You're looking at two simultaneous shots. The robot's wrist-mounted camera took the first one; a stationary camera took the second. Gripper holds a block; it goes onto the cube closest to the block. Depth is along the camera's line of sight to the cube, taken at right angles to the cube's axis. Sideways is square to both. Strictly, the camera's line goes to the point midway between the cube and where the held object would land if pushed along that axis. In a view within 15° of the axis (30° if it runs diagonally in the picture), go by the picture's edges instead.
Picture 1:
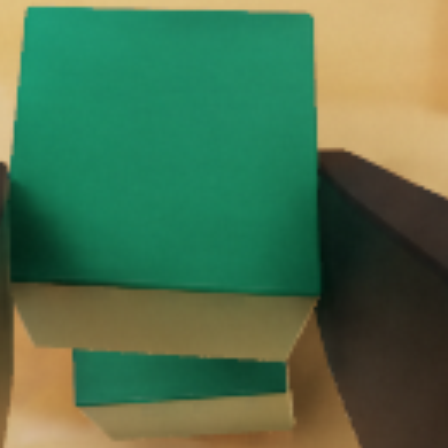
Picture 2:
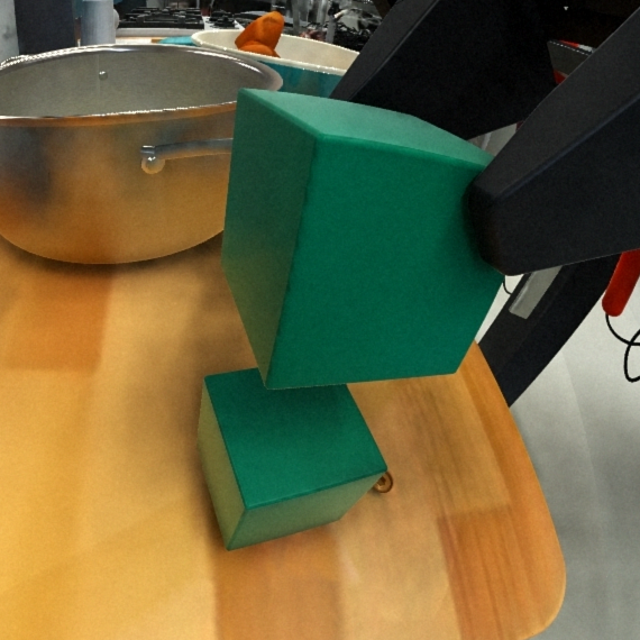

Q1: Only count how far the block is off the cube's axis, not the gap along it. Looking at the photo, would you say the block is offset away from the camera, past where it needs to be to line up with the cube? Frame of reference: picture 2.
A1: Yes
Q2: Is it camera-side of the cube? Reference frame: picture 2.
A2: No.
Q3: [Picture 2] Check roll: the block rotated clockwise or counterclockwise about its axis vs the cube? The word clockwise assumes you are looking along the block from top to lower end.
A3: clockwise
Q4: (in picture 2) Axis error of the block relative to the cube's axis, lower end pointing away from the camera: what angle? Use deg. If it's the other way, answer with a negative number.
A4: -7
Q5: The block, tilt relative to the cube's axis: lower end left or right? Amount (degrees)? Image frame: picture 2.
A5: 4° right
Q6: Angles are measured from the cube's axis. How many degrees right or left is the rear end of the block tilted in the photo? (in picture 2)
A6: 4° left.
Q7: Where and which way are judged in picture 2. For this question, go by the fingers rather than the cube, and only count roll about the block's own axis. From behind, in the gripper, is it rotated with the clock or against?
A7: with
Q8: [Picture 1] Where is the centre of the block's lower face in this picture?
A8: (162,233)
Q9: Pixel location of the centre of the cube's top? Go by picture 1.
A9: (171,294)
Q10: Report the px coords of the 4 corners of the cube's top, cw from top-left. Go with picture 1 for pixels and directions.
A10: (66,206), (265,186), (289,394), (71,407)
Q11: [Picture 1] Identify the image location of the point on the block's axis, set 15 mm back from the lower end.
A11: (162,189)
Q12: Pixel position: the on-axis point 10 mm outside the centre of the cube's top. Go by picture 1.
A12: (161,273)
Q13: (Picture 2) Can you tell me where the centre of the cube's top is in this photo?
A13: (296,421)
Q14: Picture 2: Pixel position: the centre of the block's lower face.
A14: (332,314)
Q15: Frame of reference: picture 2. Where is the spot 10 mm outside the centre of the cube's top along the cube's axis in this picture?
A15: (309,391)
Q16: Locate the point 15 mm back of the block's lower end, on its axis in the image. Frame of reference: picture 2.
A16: (357,223)
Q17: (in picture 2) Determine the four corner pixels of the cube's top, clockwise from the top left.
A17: (202,373), (332,353), (390,469), (245,509)
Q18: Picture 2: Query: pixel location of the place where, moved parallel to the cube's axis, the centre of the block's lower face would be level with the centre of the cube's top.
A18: (293,411)
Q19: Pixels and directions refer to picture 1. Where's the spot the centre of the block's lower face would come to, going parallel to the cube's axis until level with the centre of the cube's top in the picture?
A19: (187,294)
